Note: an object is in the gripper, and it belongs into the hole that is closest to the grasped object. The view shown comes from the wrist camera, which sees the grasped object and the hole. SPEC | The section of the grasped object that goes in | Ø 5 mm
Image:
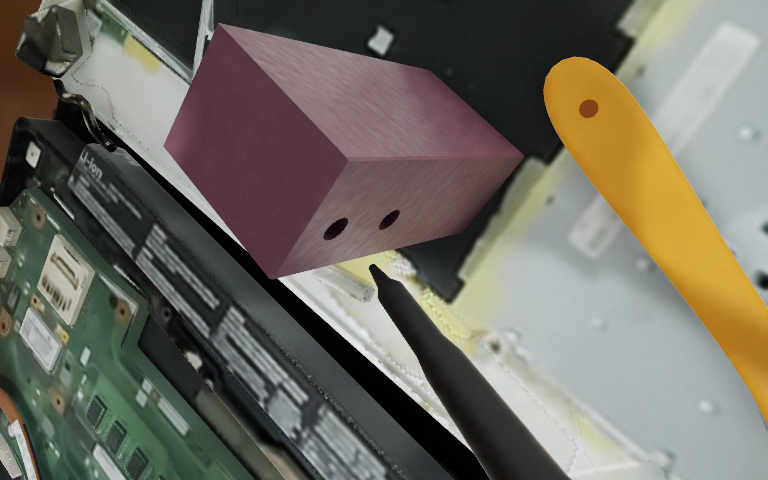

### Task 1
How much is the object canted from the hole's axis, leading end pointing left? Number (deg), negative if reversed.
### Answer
-4
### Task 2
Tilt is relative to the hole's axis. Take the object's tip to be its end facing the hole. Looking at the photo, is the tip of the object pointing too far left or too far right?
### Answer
It's pointing too far right.
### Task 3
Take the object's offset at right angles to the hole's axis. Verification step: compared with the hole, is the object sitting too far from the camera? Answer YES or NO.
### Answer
NO
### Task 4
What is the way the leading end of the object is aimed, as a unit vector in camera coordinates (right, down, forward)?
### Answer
[-0.45, -0.56, 0.70]
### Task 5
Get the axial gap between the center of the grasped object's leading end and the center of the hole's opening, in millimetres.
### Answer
10.9 mm
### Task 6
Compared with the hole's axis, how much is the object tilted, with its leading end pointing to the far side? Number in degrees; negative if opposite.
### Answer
25
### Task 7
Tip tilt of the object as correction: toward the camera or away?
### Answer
As correction, the tip should be tilted 25° toward the camera.
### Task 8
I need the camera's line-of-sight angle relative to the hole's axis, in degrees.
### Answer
67 deg
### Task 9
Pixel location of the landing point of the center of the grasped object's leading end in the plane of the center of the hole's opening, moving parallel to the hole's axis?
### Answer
x=333, y=223
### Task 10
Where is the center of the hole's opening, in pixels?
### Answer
x=335, y=229
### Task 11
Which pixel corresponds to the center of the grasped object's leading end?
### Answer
x=372, y=267
